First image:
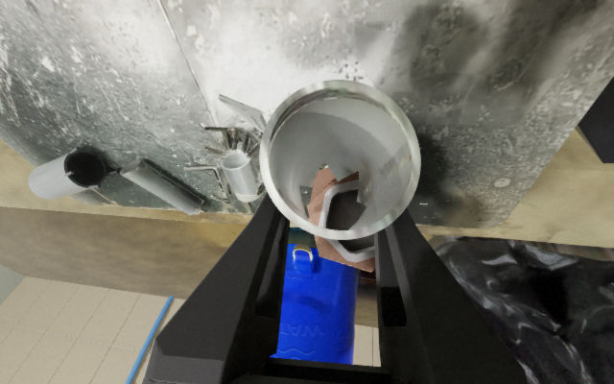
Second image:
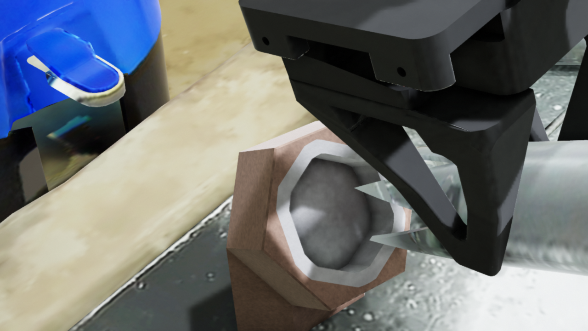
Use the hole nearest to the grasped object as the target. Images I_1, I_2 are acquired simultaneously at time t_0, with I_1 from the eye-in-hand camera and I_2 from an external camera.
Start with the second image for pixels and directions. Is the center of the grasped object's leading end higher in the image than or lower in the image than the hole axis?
Higher
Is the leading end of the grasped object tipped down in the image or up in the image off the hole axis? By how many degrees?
Up, 2°
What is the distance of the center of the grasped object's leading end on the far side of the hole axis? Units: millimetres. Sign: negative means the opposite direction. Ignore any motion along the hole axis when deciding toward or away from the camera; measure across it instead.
+18.4
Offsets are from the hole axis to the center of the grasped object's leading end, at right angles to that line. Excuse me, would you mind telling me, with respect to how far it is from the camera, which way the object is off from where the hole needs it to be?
Too far from the camera
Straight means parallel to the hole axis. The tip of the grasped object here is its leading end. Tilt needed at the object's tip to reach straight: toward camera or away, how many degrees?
Away, 3°
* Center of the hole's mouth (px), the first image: (357,219)
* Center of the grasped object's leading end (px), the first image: (330,207)
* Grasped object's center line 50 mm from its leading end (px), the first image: (332,195)
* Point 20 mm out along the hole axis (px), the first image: (361,219)
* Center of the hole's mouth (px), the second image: (343,211)
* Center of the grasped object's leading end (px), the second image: (396,198)
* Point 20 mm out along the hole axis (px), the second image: (376,211)
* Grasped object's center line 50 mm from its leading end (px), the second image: (500,202)
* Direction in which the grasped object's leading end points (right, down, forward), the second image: [-0.55, 0.00, 0.84]
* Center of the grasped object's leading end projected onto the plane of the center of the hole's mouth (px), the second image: (386,198)
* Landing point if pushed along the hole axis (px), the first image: (330,208)
